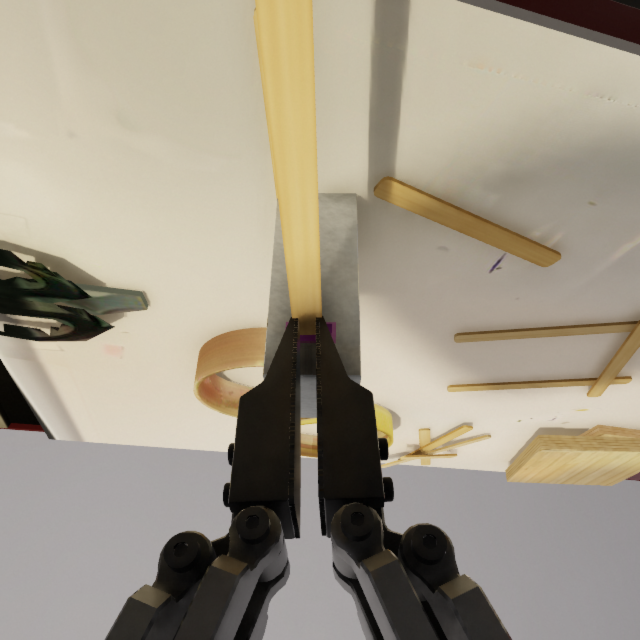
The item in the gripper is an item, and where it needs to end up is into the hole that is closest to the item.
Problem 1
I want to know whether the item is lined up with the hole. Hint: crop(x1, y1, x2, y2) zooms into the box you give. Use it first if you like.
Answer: crop(250, 260, 370, 380)
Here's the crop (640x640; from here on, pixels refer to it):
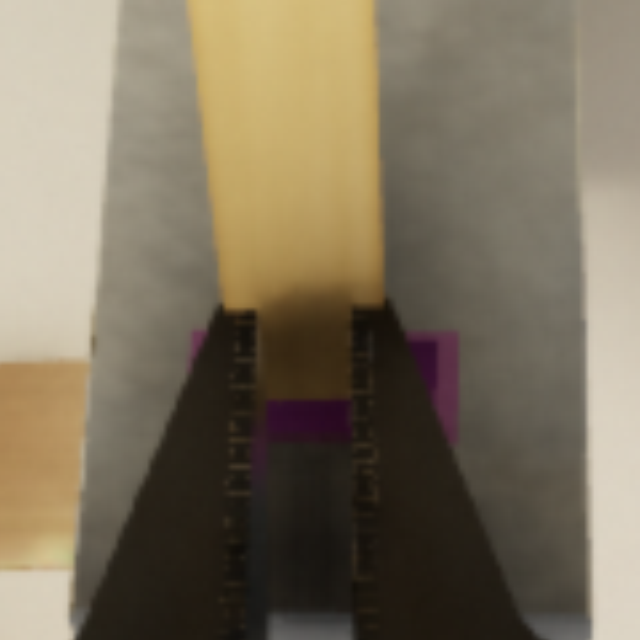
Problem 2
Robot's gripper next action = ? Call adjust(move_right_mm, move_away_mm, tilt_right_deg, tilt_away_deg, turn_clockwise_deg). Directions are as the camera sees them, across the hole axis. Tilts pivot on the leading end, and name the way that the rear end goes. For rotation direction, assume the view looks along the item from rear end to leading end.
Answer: adjust(0.7, 1.6, 0, -4, 2)
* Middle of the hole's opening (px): (322, 386)
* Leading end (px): (310, 387)
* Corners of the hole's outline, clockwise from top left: (211, 338), (437, 340), (436, 435), (206, 433)
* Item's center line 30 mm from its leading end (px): (285, 43)
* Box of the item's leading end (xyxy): [239, 373, 381, 401]
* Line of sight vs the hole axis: 29°
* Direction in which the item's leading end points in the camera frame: [0.02, 0.57, 0.82]
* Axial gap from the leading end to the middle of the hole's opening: 2.9 mm
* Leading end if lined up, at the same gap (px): (321, 361)
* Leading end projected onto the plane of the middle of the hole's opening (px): (312, 412)
